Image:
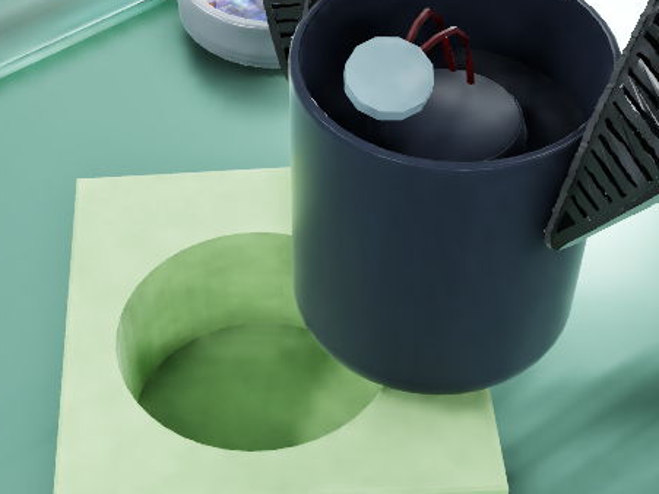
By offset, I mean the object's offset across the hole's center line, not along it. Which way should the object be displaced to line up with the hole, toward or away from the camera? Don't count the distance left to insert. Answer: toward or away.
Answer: toward
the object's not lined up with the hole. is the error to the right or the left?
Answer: to the right
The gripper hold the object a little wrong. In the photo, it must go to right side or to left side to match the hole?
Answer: Left side
